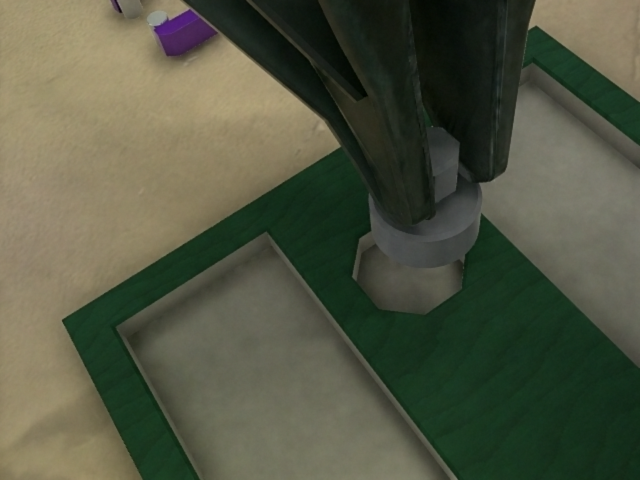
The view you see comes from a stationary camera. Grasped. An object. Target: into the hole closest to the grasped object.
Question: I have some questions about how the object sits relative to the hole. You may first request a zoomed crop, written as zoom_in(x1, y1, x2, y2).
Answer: zoom_in(280, 140, 520, 380)
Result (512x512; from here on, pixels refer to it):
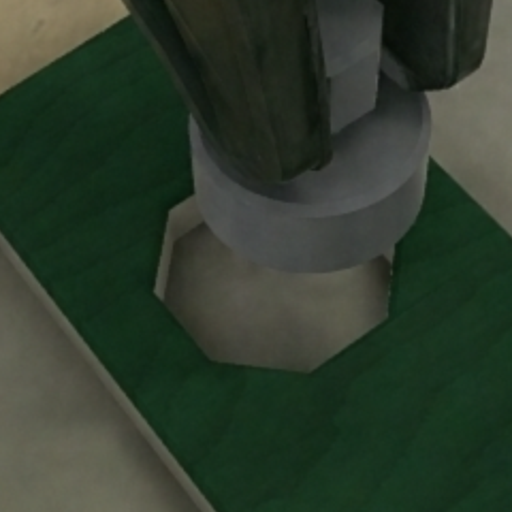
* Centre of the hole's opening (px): (274,258)
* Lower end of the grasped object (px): (308,183)
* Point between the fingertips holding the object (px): (390,122)
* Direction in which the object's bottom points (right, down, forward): [0.12, 0.58, 0.81]
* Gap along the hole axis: 18 mm
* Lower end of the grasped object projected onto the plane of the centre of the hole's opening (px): (307,260)
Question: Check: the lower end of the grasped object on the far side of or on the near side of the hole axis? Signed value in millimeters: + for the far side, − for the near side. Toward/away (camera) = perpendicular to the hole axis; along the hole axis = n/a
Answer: 0
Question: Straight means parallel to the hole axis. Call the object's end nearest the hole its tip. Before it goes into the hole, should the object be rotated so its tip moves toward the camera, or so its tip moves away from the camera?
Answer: It should be rotated so its tip moves away from the camera.
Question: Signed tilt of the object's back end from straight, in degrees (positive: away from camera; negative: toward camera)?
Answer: +5.0°
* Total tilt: 5.0 degrees
